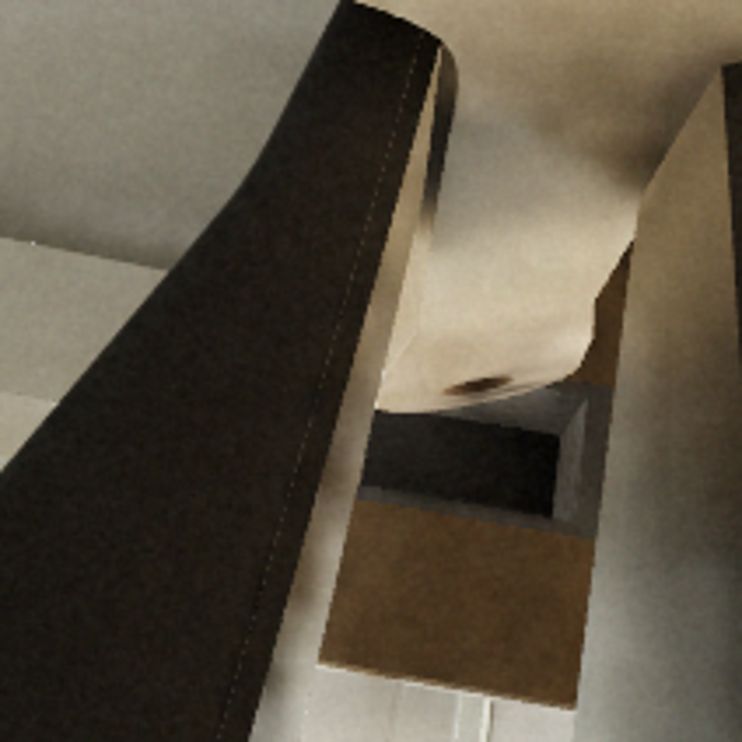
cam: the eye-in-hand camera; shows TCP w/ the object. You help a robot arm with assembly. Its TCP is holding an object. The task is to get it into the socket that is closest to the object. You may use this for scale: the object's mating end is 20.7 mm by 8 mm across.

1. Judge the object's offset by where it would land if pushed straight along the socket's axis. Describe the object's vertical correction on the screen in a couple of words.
Move it down
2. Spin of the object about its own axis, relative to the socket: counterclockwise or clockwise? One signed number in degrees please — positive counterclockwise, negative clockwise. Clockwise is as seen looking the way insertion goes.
19
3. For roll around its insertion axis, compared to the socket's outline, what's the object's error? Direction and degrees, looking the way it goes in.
Counterclockwise 19°
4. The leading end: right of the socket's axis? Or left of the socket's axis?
Left
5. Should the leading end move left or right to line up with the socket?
Right
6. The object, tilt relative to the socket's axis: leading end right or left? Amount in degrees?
Left, 1 degree
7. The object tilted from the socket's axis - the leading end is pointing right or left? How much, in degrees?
Left, 1 degree
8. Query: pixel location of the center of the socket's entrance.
(471, 438)
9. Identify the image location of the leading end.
(464, 365)
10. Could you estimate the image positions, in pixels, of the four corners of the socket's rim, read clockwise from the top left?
(372, 358), (587, 395), (575, 522), (350, 482)
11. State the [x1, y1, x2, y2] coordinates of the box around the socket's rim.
[350, 358, 587, 522]
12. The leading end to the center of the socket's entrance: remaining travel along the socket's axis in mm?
Can't tell exactly from nearly end-on: roughly 17 to 36 mm. A side view would settle it.
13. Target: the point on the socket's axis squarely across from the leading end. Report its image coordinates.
(482, 405)
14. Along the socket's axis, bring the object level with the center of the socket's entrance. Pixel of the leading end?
(455, 401)
